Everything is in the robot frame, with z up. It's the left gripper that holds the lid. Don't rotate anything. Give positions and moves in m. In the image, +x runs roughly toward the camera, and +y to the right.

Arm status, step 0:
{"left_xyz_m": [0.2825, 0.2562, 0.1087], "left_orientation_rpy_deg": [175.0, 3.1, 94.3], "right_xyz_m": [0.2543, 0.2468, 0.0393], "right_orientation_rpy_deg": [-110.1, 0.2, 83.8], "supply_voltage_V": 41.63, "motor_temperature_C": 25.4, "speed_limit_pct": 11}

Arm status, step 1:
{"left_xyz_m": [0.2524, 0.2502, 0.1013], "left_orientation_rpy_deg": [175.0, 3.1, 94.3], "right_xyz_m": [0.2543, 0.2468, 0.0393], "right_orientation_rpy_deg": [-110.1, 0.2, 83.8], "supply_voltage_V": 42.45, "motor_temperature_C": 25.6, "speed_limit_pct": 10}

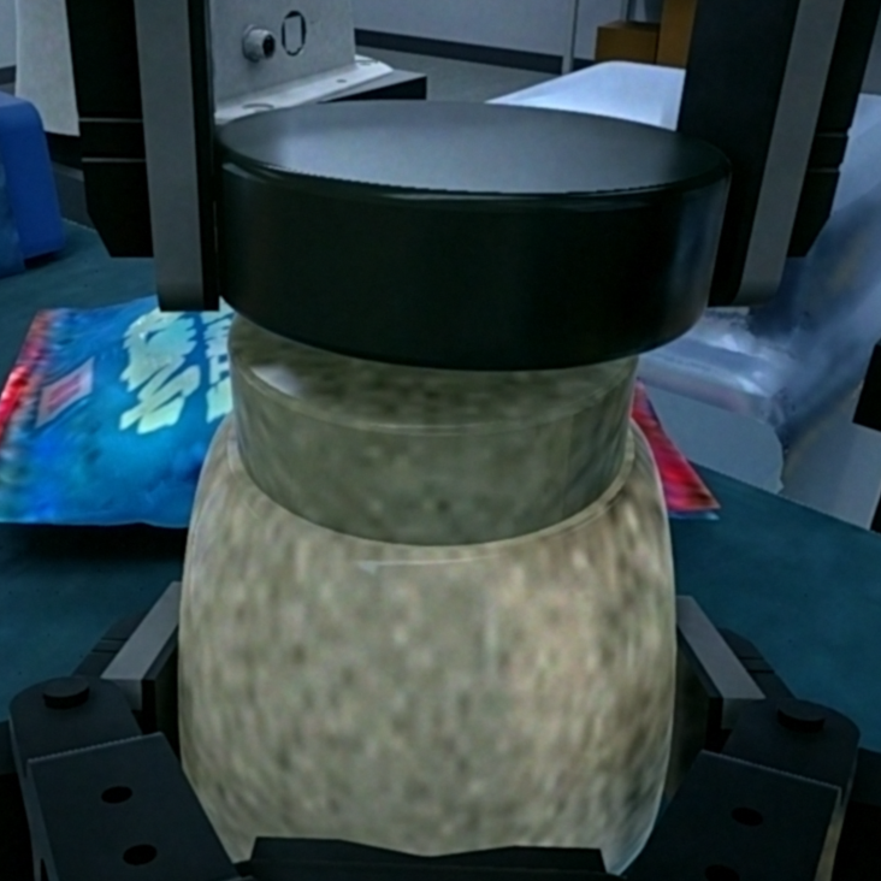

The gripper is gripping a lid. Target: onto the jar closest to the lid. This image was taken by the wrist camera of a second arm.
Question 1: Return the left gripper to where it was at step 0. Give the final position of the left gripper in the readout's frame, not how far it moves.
[0.2825, 0.2562, 0.1087]
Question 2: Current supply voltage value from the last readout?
42.45 V
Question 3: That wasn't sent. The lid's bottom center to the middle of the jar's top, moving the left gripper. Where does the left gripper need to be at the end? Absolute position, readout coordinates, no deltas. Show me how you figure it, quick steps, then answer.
Now at [0.2524, 0.2502, 0.1013]
Move by [-0.0040, -0.0027, -0.0074]
x: 0.2524 - 0.0040 = 0.2484
y: 0.2502 - 0.0027 = 0.2475
z: 0.1013 - 0.0074 = 0.0939
Answer: [0.2484, 0.2475, 0.0939]
